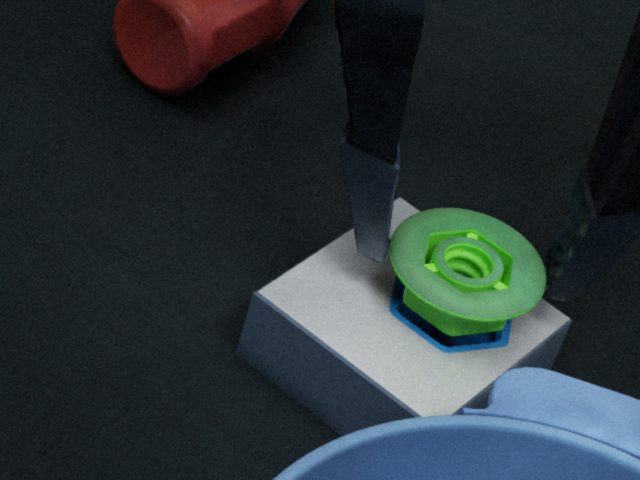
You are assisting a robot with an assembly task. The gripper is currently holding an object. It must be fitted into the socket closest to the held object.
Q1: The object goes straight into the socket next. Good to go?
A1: Yes. It's lined up and straight, so slide it straight in.
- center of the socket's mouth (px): [452, 305]
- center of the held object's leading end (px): [455, 297]
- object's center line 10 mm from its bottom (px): [466, 266]
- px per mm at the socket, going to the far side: 2.8
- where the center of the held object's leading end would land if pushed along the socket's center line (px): [452, 306]
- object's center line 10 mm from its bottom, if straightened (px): [467, 266]
